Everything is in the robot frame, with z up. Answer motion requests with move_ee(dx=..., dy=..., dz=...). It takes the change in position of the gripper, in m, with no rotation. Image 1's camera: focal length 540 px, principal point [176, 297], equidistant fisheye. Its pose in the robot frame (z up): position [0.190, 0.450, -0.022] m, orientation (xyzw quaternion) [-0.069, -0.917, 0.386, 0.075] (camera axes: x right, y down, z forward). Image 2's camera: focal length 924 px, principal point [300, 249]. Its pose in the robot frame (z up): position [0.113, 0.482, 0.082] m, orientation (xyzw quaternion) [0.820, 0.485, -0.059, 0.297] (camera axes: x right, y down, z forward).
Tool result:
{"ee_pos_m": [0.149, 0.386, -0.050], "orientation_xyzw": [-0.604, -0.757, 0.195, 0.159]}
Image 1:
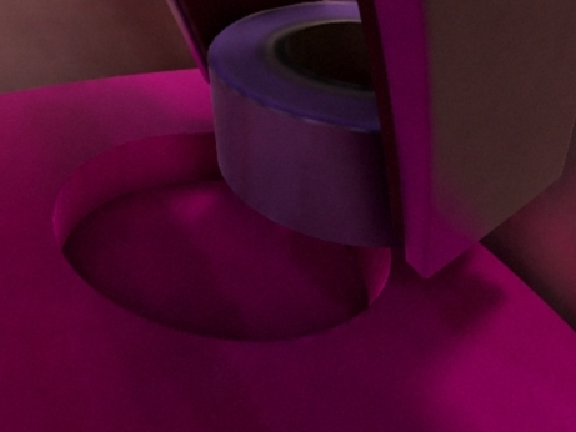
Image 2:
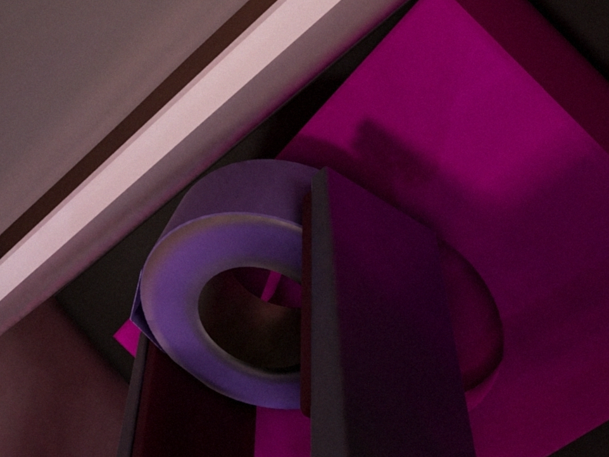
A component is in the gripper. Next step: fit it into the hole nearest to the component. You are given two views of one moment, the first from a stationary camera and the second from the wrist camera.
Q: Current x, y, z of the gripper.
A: [0.149, 0.386, -0.050]
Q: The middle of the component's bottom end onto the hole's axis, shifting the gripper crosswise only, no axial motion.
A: move_ee(dx=0.022, dy=0.005, dz=0.000)
